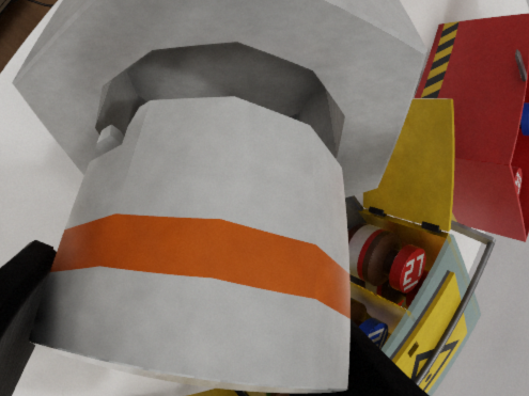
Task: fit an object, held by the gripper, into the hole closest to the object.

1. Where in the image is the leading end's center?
(215, 186)
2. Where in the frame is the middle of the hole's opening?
(218, 142)
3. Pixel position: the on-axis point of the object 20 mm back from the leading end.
(204, 258)
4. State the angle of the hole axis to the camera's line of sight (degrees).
53.7
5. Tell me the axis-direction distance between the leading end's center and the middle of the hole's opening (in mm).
10.0
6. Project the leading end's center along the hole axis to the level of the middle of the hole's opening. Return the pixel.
(218, 154)
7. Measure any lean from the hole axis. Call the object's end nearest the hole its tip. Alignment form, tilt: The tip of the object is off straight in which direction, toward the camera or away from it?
The tip is off straight by 3.1° away from the camera.
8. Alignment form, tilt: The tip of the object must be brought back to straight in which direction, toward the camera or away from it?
The tip must be brought back 3.1° toward the camera.
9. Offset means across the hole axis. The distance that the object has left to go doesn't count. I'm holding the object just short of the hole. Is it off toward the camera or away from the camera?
It's off away from the camera.
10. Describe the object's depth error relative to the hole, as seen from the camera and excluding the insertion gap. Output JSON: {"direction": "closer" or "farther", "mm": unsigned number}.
{"direction": "farther", "mm": 5.3}
